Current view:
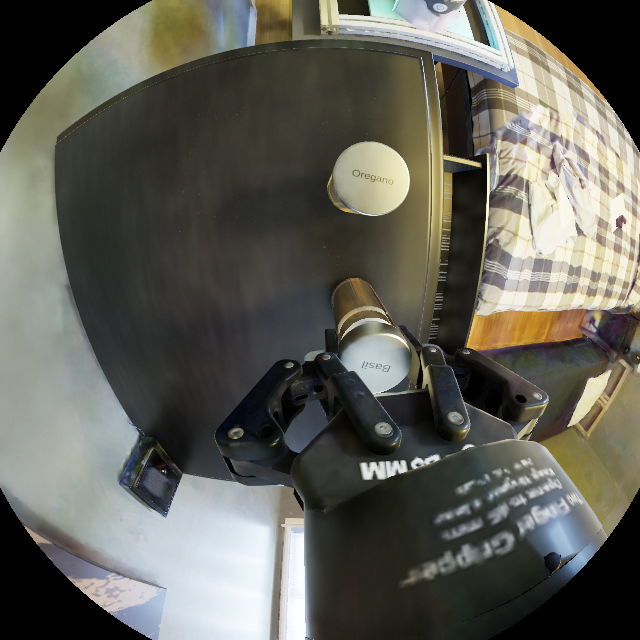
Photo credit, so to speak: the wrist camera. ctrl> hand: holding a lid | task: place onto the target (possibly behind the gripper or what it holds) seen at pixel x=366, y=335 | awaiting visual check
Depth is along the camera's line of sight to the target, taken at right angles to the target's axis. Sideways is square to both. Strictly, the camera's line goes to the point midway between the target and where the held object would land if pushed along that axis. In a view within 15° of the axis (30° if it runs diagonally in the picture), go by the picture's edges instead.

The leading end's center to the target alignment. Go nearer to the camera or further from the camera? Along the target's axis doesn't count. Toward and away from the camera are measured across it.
Further
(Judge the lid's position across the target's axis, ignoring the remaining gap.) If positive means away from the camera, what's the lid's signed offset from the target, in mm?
-4 mm
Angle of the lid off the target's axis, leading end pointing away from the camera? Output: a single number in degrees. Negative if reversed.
-1
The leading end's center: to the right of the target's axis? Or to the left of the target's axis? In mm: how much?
1 mm left
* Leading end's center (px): [371, 353]
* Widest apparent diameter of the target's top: 58 px
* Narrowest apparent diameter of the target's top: 50 px
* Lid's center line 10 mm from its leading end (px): [374, 362]
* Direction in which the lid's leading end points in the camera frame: [-0.01, -0.45, 0.89]
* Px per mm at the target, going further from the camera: 1.2
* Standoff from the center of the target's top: 29 mm
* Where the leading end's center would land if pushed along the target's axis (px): [364, 331]
